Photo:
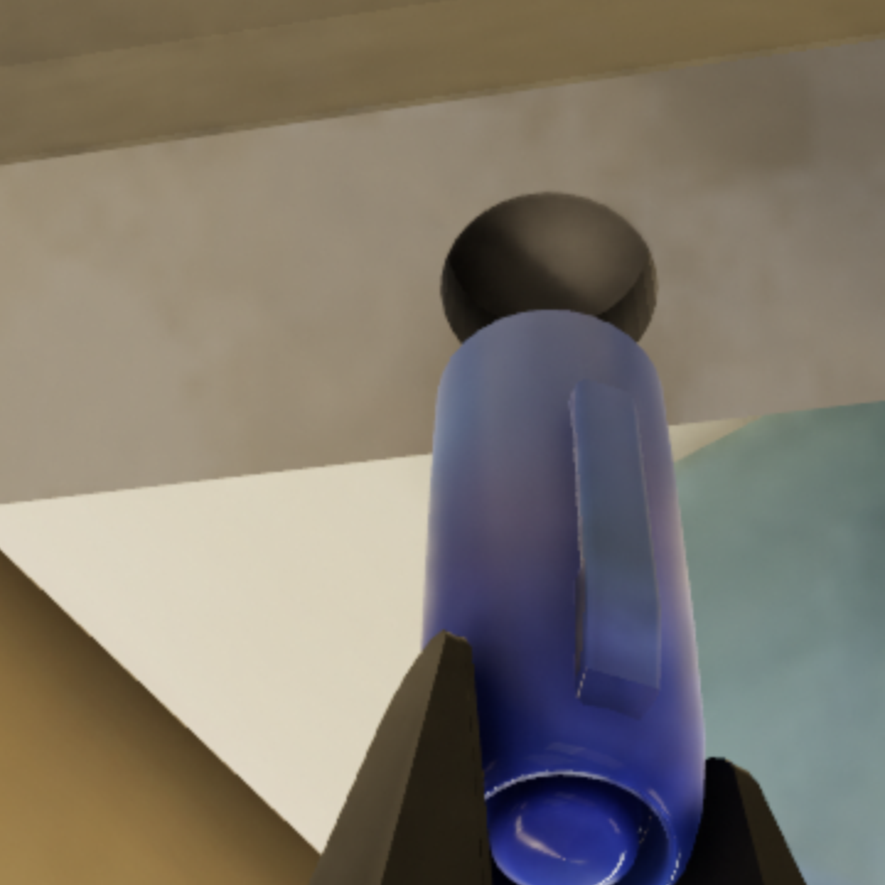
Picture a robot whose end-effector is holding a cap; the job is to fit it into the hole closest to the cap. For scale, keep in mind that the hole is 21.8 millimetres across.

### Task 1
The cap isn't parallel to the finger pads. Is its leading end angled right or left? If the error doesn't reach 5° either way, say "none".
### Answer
none

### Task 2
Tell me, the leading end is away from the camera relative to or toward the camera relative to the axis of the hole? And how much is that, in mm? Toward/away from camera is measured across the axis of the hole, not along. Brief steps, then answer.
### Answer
Leading end at [549, 403], hole at [548, 290]
Gap along the axis ≈ 31.3 mm
Pushed straight in, it lands at [543, 226]
Its miss has a component of 63.8 px toward the camera
Scale that way ≈ 8.87 px/mm
Offset = 63.8 / 8.87 = 7.2 mm
So: toward, 7.2 mm

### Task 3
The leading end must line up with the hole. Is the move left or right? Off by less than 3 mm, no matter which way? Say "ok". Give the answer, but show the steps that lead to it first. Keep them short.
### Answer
Leading end at [549, 403], hole at [548, 290]
Gap along the axis ≈ 31.3 mm
Pushed straight in, it lands at [543, 226]
Its miss has a component of 3.0 px left
Scale that way ≈ 10.05 px/mm
Offset = 3.0 / 10.05 = 0.3 mm
So: ok
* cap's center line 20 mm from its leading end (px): [555, 566]
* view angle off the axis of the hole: 29°
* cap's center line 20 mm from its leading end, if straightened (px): [555, 565]
